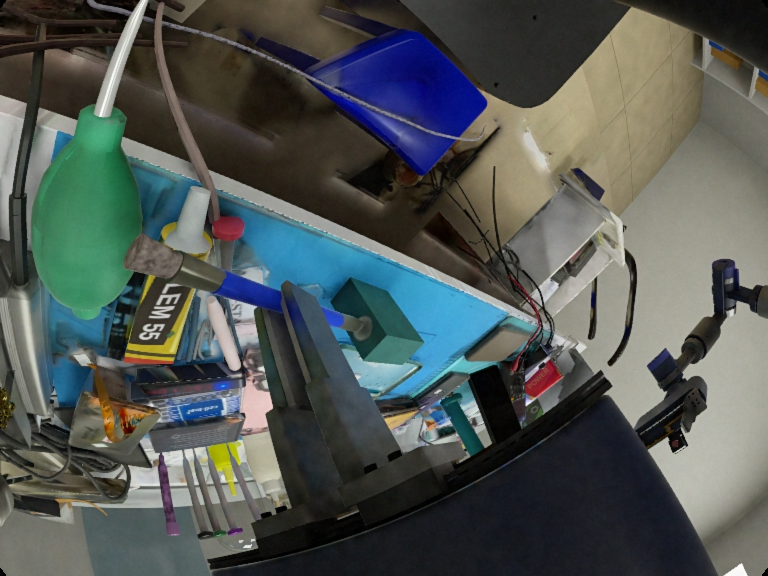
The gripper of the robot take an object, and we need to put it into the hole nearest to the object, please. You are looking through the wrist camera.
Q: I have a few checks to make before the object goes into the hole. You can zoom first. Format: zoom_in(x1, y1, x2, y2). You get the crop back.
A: zoom_in(310, 280, 410, 380)
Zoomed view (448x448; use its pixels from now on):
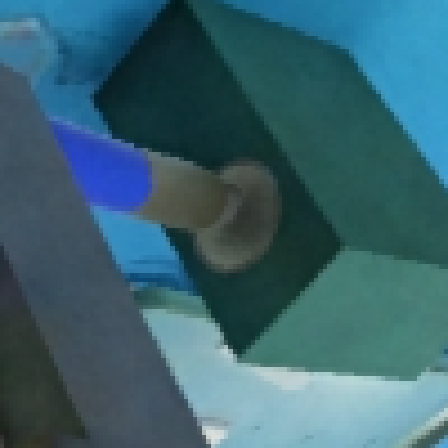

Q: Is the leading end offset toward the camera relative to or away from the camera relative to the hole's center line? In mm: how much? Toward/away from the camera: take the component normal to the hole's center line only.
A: 2 mm away

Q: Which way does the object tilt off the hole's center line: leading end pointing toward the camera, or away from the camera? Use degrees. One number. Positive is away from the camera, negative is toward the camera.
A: 18

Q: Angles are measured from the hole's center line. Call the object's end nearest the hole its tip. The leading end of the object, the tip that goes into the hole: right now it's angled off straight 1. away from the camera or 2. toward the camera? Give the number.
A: 1

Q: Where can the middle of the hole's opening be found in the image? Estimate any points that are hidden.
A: (234, 215)

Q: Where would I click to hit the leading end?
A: (216, 206)

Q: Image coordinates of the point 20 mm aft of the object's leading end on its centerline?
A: (150, 186)

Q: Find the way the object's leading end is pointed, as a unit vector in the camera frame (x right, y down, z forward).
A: [0.36, 0.23, 0.90]

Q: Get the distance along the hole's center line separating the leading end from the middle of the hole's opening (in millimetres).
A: 2

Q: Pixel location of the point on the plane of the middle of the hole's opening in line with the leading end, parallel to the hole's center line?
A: (225, 208)
